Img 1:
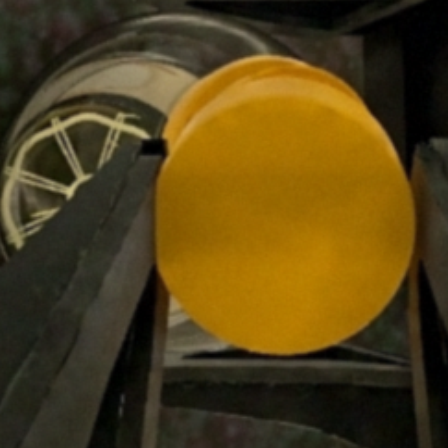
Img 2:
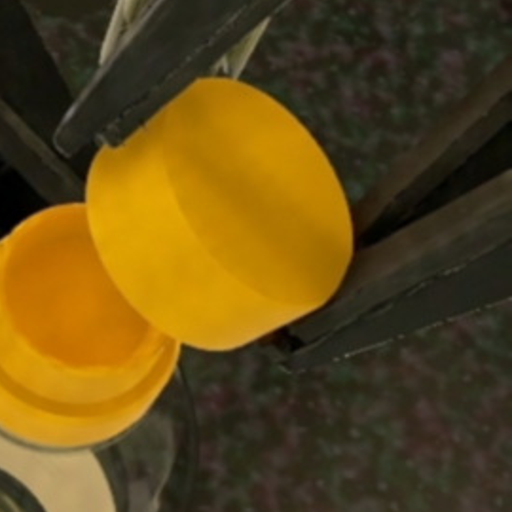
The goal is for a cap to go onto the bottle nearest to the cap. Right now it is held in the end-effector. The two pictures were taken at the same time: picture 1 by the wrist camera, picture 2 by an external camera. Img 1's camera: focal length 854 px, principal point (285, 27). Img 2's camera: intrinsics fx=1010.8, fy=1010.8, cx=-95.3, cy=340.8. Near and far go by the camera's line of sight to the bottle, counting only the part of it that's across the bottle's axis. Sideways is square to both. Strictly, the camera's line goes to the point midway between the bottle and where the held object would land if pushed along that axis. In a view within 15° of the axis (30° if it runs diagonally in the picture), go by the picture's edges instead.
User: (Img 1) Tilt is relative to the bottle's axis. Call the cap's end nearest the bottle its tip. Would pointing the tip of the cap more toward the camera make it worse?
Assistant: No
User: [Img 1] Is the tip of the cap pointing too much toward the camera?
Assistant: No
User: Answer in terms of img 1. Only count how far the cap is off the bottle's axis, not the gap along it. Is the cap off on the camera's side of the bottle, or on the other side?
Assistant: the camera's side
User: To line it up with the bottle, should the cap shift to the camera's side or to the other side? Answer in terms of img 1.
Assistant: the other side
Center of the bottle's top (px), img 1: (299, 152)
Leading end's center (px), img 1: (283, 196)
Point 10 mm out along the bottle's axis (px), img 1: (325, 146)
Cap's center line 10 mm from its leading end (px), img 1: (282, 220)
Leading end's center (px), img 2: (183, 236)
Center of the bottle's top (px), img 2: (87, 285)
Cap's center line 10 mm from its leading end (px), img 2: (245, 197)
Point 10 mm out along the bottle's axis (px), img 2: (104, 251)
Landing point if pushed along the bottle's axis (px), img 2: (156, 280)
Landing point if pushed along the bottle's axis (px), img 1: (254, 199)
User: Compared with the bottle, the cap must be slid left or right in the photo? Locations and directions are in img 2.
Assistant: Left
